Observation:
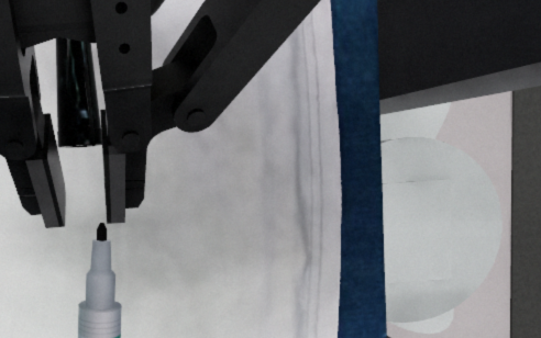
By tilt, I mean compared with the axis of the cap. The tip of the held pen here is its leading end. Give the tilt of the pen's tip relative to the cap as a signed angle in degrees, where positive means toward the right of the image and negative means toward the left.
+5.2°
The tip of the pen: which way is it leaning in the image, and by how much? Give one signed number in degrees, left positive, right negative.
-5.2°
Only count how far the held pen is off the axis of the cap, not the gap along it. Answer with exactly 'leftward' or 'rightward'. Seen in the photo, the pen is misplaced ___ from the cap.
rightward
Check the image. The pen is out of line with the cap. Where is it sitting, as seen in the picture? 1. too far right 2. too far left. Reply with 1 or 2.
1
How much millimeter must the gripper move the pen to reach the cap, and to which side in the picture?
6.0 mm to the left
